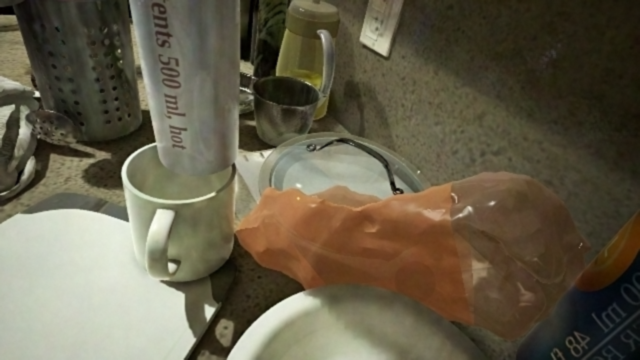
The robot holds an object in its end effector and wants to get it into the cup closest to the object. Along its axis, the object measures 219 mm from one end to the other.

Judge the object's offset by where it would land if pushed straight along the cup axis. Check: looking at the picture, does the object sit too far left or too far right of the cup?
Too far right

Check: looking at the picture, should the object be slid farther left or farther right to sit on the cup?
Farther left

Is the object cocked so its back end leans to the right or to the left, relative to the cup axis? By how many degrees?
Left, 2.6°

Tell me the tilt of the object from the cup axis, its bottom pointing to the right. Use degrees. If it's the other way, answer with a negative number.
2.6

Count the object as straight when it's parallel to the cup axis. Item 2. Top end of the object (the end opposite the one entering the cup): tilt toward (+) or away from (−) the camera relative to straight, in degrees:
2.8°

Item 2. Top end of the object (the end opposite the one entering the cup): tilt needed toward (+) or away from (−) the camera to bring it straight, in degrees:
-2.8°

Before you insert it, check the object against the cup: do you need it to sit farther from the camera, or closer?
Closer

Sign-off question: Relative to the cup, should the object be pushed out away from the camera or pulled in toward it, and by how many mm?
In toward the camera, 19.4 mm
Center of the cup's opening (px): (181, 167)
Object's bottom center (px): (199, 151)
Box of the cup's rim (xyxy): [126, 141, 231, 199]
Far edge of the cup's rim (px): (181, 140)
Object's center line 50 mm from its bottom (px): (195, 103)
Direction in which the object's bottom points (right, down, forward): [-0.14, 0.75, 0.65]
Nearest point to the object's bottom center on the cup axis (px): (181, 164)
